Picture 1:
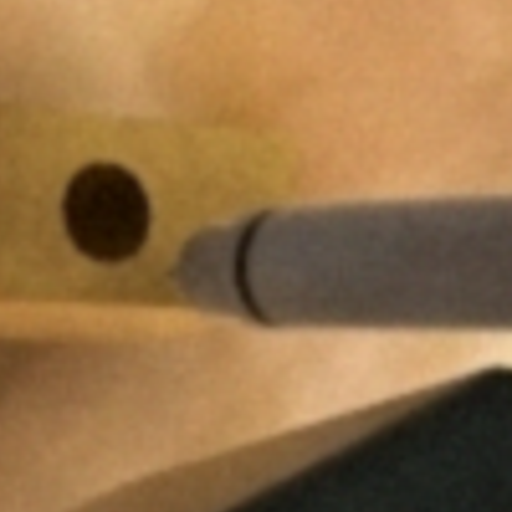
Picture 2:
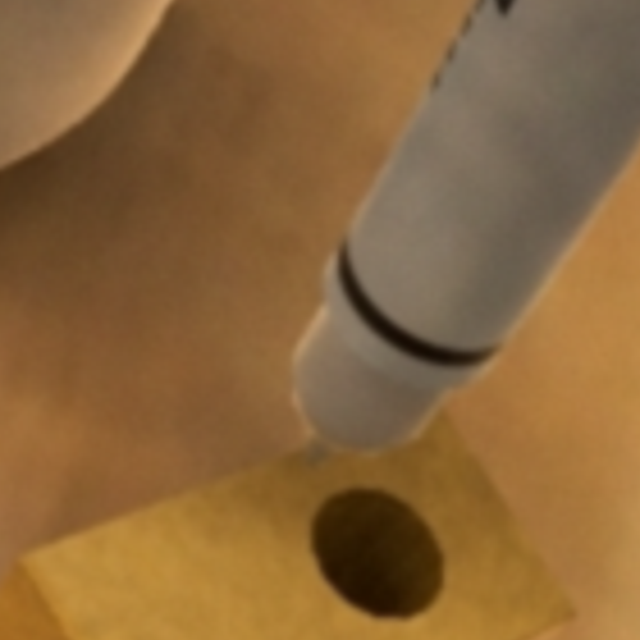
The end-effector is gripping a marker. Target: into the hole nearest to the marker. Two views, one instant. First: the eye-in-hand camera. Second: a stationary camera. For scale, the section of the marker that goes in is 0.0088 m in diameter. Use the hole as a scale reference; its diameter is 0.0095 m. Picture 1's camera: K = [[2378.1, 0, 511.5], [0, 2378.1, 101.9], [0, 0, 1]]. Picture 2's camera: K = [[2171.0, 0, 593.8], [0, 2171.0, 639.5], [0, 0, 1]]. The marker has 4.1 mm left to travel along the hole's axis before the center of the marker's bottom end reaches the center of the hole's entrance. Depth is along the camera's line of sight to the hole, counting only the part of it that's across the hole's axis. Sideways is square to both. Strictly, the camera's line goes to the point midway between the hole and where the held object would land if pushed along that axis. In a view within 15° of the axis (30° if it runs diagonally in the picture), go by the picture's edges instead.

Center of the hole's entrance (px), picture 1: [107, 212]
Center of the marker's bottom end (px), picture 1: [168, 274]
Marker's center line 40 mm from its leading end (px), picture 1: [471, 258]
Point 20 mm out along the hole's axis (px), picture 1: [237, 180]
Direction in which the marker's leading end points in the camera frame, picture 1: [-0.69, 0.08, 0.71]
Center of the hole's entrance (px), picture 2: [378, 553]
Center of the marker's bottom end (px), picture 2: [312, 460]
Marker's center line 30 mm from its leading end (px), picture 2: [528, 130]
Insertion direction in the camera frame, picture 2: [-0.53, 0.44, 0.73]
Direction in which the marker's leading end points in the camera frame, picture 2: [-0.46, 0.50, 0.74]
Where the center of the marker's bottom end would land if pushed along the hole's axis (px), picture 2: [284, 493]
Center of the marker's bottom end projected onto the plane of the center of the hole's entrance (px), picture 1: [142, 279]
